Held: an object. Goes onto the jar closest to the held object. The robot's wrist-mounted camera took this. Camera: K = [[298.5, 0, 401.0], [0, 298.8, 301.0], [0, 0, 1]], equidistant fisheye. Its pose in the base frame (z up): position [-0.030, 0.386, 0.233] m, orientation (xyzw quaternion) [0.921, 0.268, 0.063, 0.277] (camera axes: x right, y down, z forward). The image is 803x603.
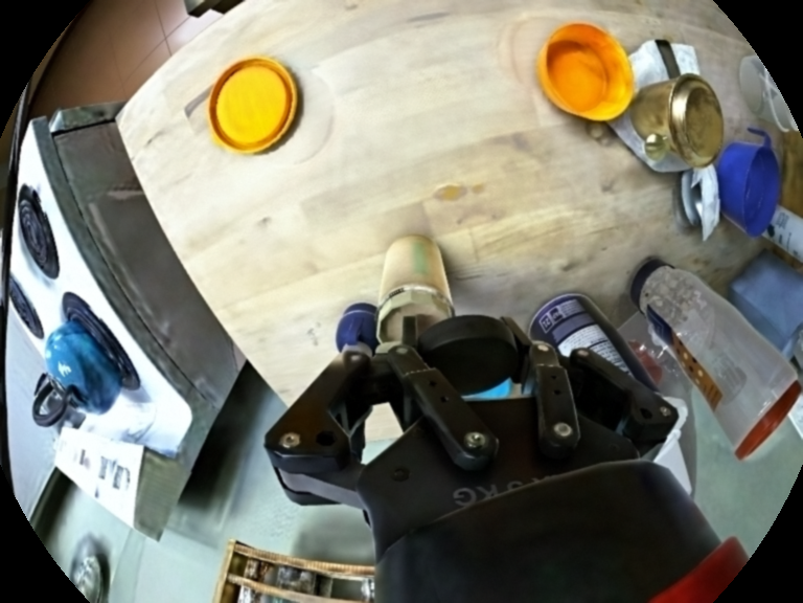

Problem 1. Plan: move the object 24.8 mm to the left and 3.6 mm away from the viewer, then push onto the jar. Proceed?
No. Tilt the object's tail end 10° toward the viewer, pivoting on its leading end. Then make that move, and slide it straight on.

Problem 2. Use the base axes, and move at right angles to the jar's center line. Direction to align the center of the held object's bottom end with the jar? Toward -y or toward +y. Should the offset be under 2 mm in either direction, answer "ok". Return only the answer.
-y

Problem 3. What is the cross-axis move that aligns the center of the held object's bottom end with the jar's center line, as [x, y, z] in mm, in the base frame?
[-16.5, -18.8, 0.0]

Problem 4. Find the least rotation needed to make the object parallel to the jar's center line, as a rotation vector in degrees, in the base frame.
[-8, -6, 0]

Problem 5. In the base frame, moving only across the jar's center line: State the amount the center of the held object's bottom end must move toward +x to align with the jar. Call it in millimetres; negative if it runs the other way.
-16.5

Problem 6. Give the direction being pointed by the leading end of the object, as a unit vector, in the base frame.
[-0.10, 0.14, -0.99]

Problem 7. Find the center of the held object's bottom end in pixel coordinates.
(464, 349)

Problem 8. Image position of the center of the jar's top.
(415, 333)

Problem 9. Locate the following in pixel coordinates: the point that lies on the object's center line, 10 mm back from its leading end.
(466, 365)

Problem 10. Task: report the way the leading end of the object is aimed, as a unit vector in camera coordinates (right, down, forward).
[0.02, -0.68, 0.73]

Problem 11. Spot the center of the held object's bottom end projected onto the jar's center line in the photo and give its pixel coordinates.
(415, 359)

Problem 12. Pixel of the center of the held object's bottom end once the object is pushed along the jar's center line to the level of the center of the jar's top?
(459, 323)

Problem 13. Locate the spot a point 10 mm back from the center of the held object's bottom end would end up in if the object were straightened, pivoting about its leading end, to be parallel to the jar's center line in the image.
(466, 363)

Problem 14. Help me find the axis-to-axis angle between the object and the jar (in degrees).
10°
